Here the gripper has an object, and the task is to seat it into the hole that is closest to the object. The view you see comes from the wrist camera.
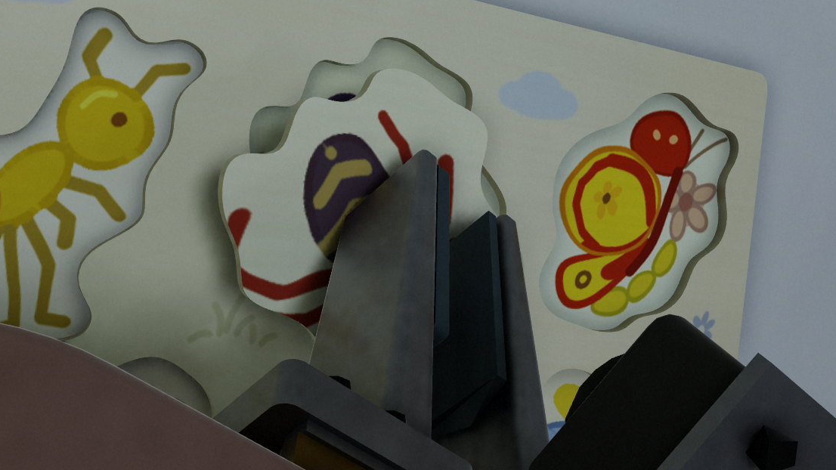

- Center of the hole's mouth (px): x=387, y=184
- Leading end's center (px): x=377, y=239
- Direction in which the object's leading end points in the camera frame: [-0.47, -0.11, 0.87]
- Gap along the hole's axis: 29 mm
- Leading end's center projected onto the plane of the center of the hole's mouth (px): x=329, y=230
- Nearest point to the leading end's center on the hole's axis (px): x=441, y=186
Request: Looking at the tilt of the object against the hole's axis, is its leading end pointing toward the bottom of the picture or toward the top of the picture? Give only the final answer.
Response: Up
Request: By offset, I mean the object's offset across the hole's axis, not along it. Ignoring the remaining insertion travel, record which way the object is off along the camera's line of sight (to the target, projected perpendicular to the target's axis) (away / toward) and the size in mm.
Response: Toward, 13 mm
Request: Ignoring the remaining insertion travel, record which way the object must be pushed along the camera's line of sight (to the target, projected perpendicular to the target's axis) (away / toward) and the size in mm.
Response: Away, 13 mm
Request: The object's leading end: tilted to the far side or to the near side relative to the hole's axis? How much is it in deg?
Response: 0 deg
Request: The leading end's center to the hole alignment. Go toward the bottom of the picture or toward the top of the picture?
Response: Up
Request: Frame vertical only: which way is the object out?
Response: Toward the bottom
